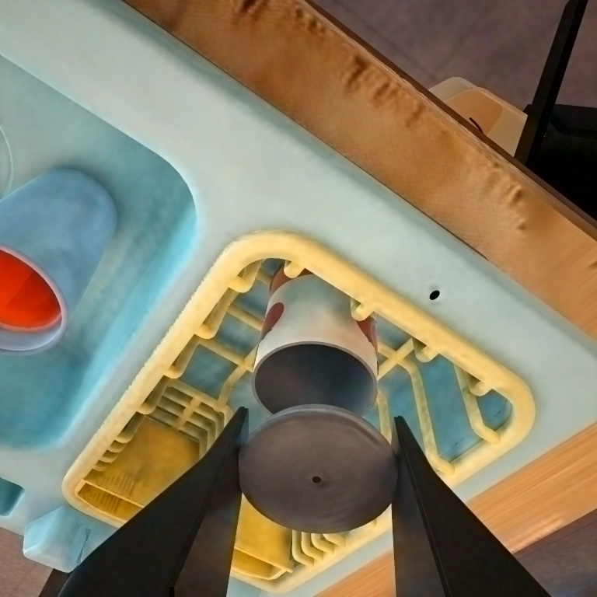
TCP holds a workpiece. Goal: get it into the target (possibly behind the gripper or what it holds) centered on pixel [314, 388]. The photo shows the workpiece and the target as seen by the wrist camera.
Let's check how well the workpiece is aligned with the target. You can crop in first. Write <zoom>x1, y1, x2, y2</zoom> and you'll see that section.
<zoom>180, 200, 520, 540</zoom>
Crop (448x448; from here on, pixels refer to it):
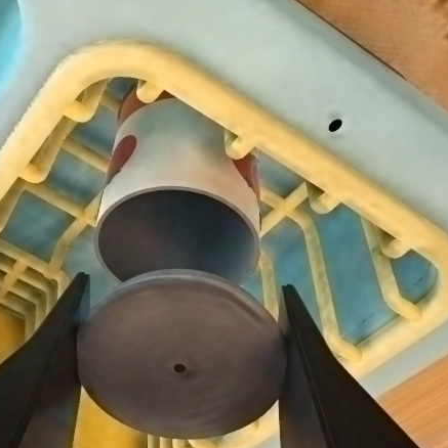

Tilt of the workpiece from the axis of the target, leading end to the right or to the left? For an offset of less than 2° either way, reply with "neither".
neither

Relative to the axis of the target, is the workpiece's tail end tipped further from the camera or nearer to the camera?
Nearer

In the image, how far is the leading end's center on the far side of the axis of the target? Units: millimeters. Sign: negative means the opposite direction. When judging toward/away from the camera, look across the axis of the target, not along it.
-6.8

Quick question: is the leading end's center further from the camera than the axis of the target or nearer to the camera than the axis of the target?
Nearer
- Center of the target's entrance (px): (176, 248)
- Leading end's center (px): (181, 342)
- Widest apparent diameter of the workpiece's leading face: 186 px
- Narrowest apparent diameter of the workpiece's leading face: 139 px
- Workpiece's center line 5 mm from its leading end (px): (180, 358)
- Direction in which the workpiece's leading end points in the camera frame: [0.08, -0.46, 0.88]
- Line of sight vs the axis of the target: 45.6°
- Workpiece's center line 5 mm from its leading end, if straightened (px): (180, 361)
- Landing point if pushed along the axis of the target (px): (189, 230)
